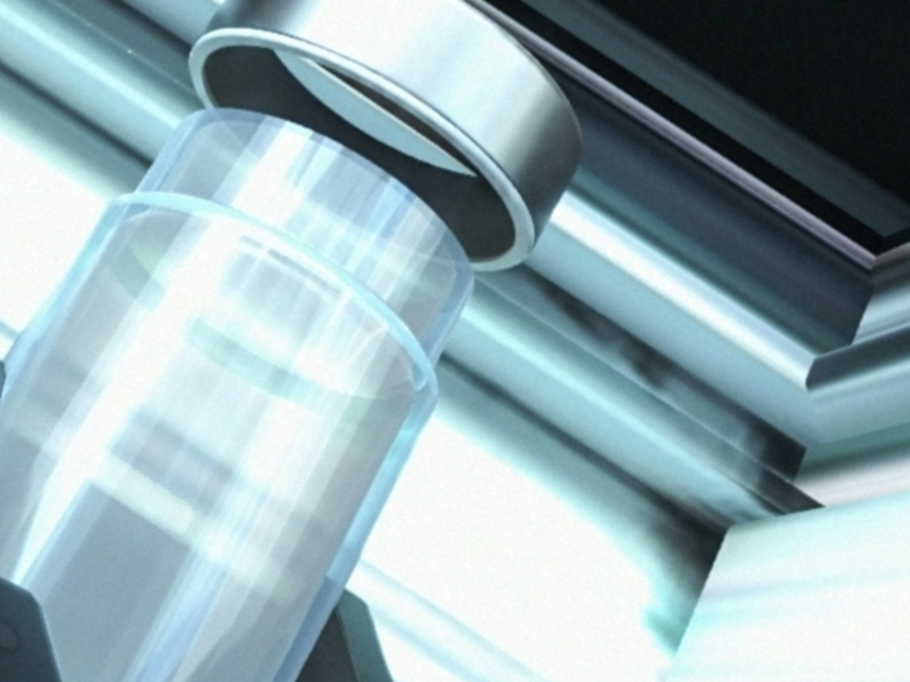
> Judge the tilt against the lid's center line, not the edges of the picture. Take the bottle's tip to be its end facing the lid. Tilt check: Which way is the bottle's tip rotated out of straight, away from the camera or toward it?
The tip is rotated 5° away from the camera.
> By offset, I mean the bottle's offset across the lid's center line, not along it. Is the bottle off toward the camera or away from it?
away
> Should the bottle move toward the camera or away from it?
toward
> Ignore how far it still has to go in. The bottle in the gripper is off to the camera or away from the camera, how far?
Away from the camera, 5.1 mm.
